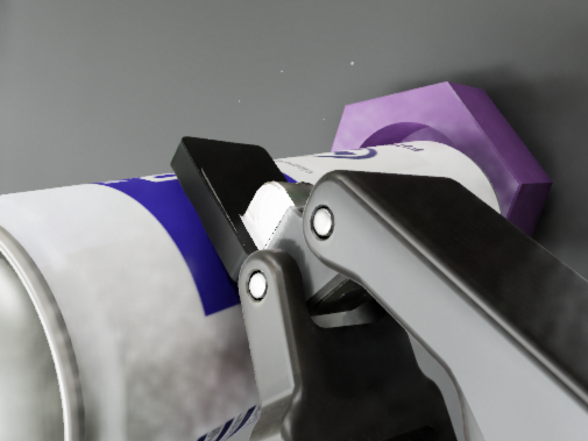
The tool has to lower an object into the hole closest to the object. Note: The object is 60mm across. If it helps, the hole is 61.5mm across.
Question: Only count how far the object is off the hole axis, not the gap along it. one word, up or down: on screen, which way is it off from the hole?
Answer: down

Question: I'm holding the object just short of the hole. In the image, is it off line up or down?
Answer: down

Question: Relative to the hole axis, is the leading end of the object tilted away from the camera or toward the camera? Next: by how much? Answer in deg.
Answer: away, 1.4°

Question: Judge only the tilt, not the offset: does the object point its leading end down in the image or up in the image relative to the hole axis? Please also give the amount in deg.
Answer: up, 5.9°

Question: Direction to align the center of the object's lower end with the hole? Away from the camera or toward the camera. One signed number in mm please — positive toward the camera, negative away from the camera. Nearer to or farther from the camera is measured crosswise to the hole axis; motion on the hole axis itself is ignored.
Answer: -15

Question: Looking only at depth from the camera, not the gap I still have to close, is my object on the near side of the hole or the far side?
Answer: It's on the near side.
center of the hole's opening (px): (405, 198)
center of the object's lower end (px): (431, 219)
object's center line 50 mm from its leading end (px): (358, 244)
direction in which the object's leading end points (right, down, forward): [0.53, -0.10, 0.84]
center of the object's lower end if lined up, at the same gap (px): (396, 199)
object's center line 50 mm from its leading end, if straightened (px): (352, 228)
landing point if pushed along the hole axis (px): (439, 218)
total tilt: 6.0°
